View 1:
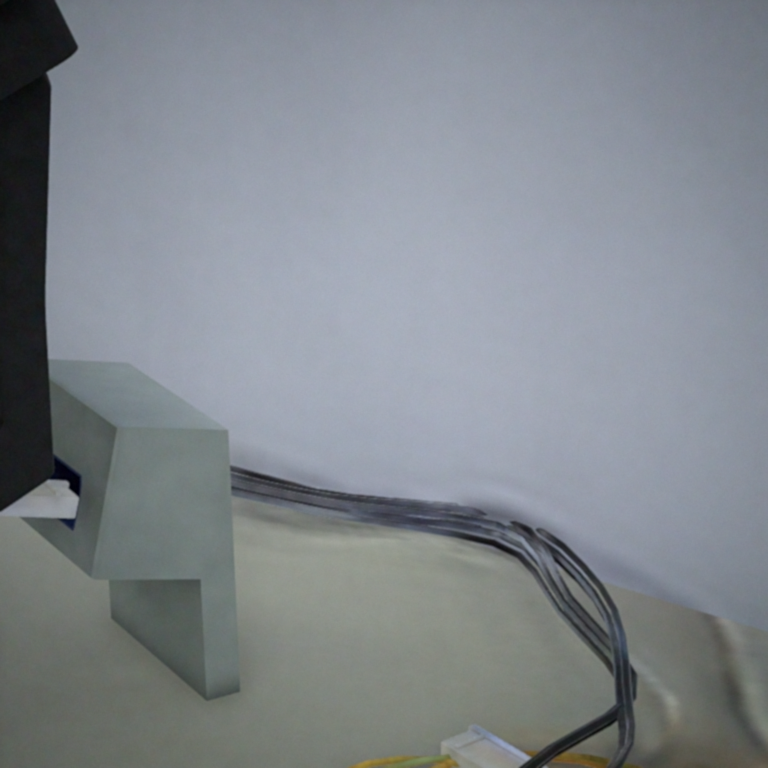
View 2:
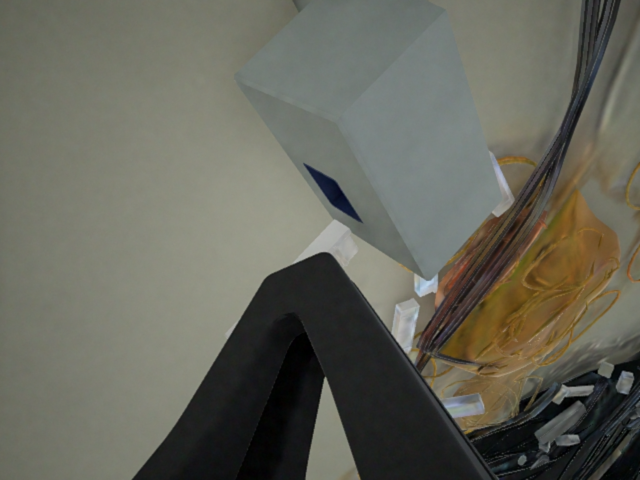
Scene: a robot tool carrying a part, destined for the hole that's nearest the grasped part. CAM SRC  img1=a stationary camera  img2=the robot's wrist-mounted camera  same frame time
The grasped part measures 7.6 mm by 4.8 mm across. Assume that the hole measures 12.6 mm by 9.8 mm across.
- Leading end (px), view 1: (72, 499)
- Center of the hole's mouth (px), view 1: (63, 492)
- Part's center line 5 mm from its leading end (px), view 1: (47, 498)
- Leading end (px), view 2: (349, 234)
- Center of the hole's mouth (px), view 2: (333, 193)
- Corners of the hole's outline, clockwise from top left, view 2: (304, 164), (335, 181), (362, 222), (331, 204)
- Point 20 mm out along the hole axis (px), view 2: (260, 269)
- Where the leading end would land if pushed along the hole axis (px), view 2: (357, 225)
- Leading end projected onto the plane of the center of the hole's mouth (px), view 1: (85, 499)
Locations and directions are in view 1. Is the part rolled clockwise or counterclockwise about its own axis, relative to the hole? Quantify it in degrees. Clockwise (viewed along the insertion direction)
0.5° clockwise
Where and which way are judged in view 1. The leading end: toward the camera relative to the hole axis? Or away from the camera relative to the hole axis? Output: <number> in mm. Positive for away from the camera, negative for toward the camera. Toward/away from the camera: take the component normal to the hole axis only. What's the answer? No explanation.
-9
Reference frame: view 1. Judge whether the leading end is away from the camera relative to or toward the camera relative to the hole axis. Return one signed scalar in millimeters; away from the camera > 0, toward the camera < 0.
-9
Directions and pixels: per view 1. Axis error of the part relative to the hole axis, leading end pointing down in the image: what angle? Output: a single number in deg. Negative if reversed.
+1.2
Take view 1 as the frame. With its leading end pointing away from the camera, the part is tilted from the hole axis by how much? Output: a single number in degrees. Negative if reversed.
-0.8
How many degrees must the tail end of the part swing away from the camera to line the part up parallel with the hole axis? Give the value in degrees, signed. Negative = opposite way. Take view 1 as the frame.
-0.8
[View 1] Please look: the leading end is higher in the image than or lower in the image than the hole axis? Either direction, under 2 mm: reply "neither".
neither
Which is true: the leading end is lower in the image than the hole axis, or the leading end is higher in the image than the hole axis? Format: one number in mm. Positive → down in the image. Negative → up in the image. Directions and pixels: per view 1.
+1
